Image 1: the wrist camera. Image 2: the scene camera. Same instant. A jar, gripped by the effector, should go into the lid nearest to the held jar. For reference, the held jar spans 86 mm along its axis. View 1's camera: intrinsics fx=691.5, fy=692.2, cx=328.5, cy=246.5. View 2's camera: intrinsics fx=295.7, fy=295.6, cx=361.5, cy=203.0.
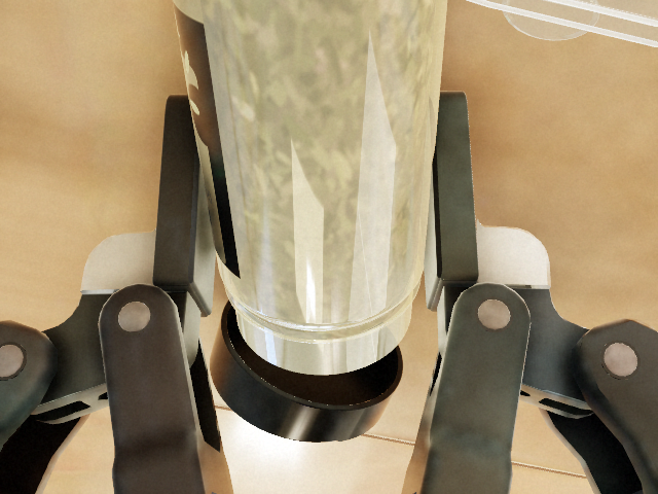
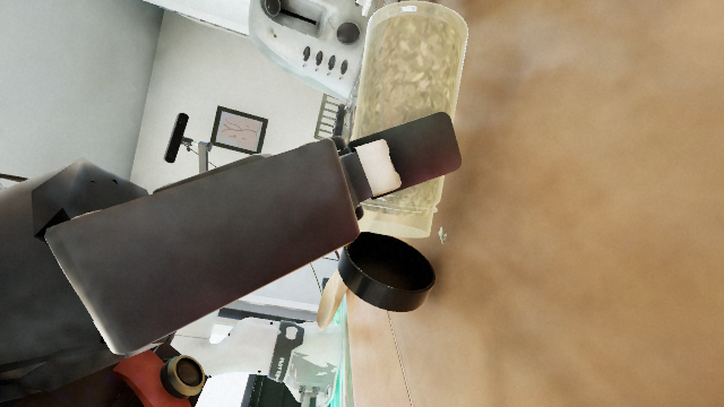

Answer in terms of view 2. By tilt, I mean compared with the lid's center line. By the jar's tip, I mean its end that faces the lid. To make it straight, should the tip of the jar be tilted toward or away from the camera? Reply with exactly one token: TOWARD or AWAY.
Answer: AWAY
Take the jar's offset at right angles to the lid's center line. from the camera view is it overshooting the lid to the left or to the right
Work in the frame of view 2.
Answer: to the left
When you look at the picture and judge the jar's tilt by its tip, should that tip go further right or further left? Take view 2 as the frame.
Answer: The tip should go further left.
